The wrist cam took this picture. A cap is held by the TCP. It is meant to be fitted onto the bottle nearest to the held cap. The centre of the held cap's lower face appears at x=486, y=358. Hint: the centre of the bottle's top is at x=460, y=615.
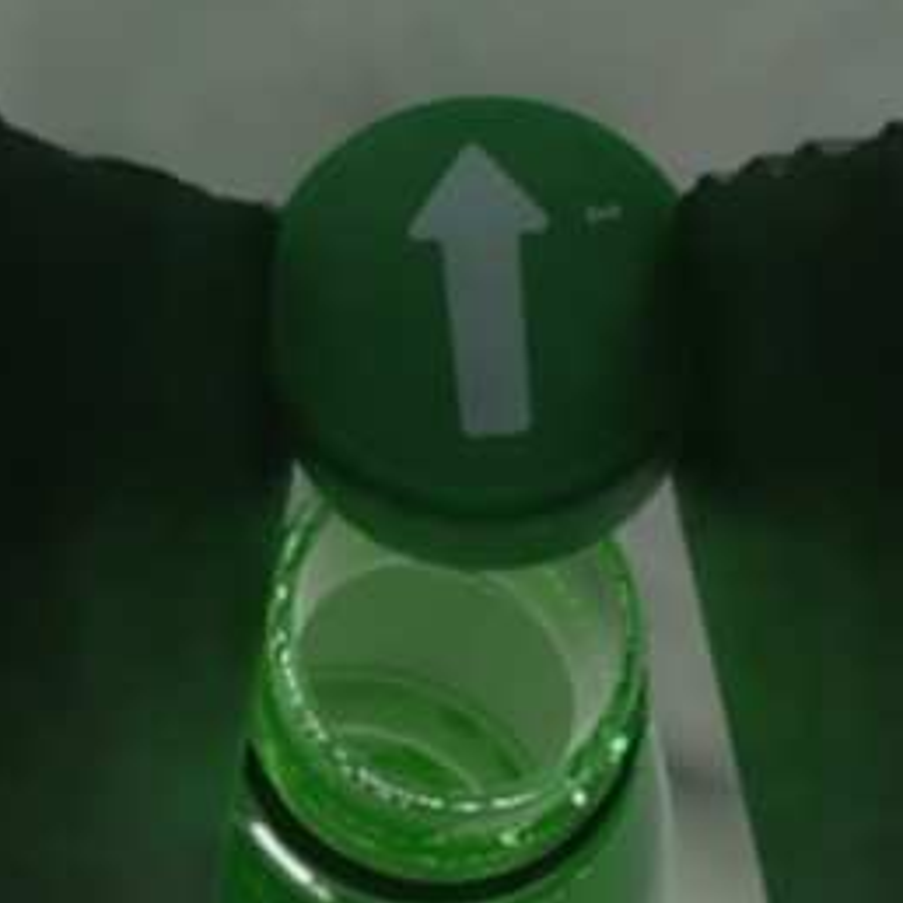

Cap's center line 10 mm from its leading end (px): x=484, y=302
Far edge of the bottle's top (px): x=513, y=449
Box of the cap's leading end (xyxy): [275, 171, 700, 573]
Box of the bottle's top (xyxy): [270, 441, 646, 817]
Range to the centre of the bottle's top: 10.1 cm
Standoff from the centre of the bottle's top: 3.6 mm
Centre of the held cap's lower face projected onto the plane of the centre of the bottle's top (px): x=479, y=382
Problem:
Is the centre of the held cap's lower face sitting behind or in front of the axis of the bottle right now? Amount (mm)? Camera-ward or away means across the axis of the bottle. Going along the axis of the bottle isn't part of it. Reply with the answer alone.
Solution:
Behind, 16.7 mm
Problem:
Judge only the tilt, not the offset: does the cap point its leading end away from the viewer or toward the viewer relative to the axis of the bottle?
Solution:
Away
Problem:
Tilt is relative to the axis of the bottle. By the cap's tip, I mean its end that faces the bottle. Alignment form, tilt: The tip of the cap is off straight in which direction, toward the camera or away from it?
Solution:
The tip is off straight by 10° away from the camera.
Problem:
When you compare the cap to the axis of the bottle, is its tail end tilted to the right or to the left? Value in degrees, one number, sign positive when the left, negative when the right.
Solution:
6
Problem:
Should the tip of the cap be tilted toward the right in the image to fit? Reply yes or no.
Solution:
no
